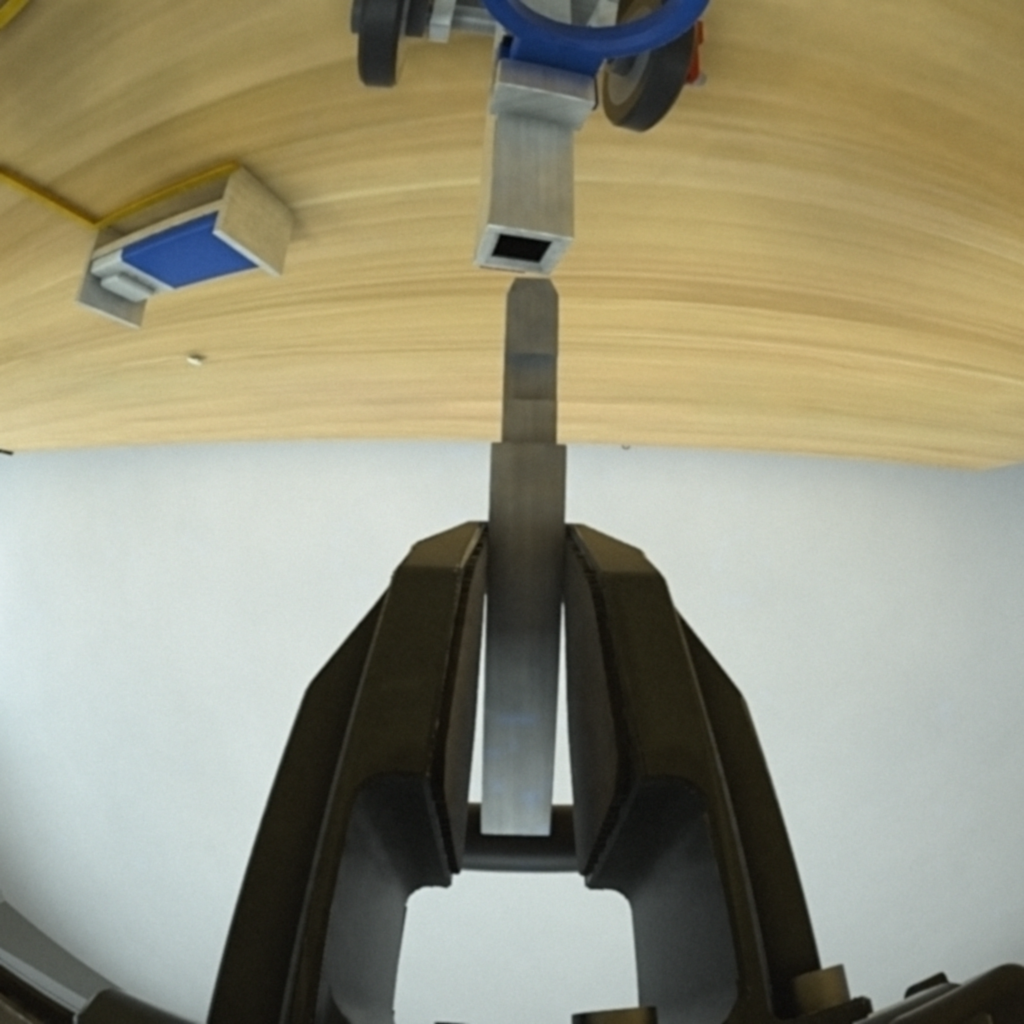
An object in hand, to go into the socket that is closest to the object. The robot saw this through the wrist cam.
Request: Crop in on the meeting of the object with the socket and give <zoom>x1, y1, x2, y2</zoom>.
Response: <zoom>370, 140, 670, 440</zoom>
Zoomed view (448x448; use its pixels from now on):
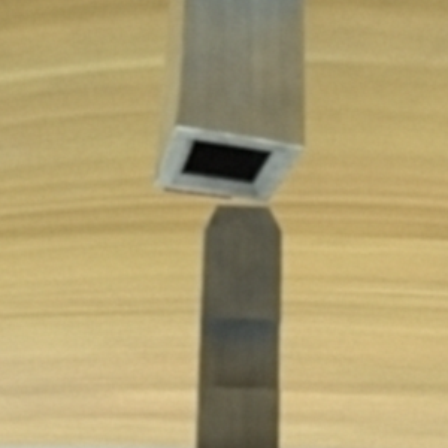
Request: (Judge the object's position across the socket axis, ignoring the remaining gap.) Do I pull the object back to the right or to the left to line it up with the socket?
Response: left
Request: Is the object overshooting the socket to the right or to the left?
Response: right
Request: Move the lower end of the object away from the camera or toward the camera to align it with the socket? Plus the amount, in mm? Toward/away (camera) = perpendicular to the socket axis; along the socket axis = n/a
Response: 3.1 mm toward
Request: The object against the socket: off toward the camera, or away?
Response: away
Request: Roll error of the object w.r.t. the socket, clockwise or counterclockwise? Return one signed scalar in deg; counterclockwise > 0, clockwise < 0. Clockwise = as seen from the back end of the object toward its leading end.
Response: 13
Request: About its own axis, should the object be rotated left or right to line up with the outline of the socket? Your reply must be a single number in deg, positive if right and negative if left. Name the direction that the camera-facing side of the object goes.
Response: 13
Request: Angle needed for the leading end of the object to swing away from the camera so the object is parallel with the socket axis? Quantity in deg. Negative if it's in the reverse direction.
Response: 0
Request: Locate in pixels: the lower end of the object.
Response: x=242, y=215
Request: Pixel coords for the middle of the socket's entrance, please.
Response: x=225, y=168
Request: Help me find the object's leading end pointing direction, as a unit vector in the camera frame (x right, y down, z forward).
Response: [0.03, -1.00, 0.03]
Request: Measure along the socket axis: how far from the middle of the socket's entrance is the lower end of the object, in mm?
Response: 5.0 mm
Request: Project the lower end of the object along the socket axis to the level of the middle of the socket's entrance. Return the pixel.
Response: x=243, y=180
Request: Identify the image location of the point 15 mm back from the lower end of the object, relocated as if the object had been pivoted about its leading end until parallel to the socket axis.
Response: x=237, y=331
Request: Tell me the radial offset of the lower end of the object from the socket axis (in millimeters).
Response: 3.8
